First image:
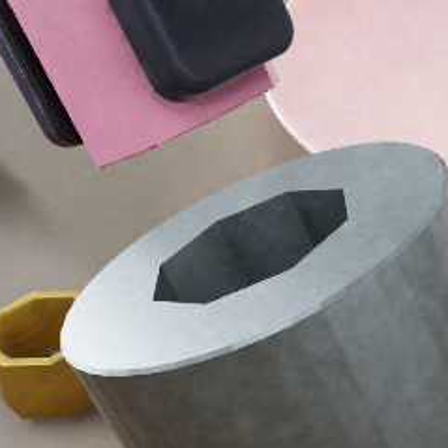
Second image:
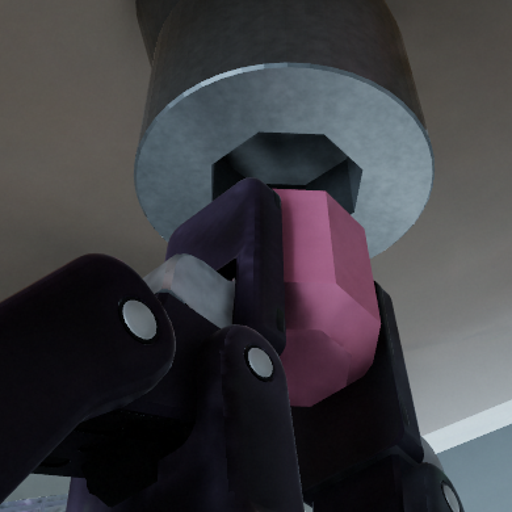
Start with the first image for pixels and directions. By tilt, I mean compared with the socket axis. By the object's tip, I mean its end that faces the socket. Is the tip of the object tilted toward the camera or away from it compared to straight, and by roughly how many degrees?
Toward the camera, 10°
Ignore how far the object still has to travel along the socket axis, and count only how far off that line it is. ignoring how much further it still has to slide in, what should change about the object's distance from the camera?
make it closer
